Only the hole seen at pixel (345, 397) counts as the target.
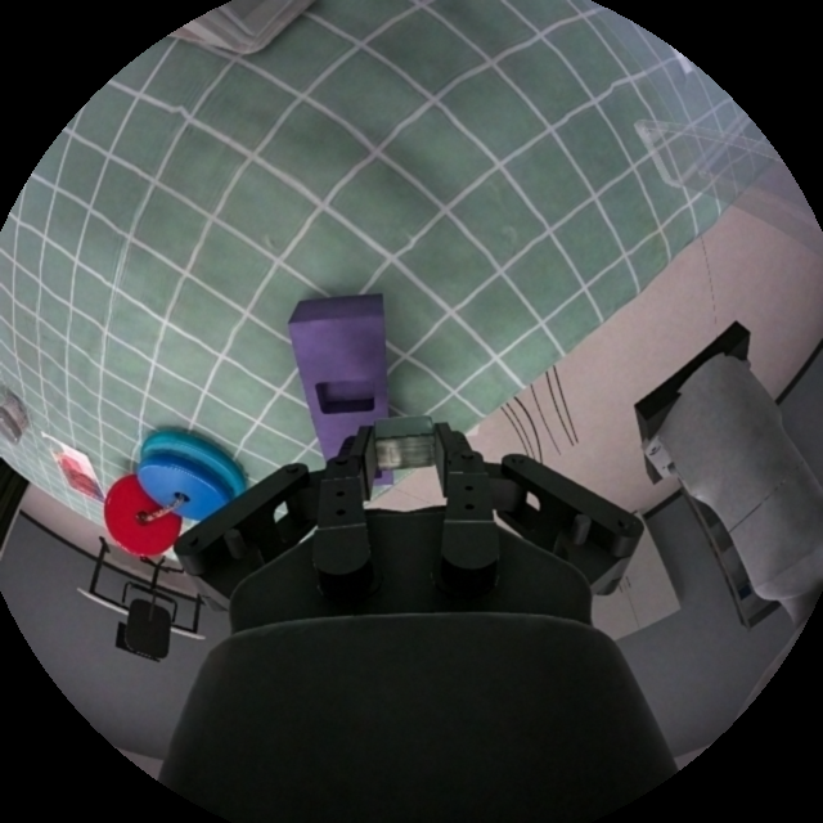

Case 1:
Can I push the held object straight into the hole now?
No. Tilt the held object's rear end 2 degrees to the right and 11 degrees away from the viewer, pivoting on its leading end. Roll it 2 degrees clockwise, as seen from its rear end. Move the held object 31.9 mm to the left and 9.2 mm toward the viewer. Then slide it straight in.
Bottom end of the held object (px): (403,432)
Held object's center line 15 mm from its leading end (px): (405,449)
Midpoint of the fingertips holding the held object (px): (404,446)
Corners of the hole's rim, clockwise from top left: (314,383), (372,378), (375,410), (321,414)
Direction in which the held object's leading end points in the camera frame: [-0.08, -0.53, 0.84]
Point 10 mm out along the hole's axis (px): (344,409)
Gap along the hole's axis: 19.9 mm
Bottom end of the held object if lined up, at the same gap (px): (343,421)
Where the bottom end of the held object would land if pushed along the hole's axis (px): (400,407)
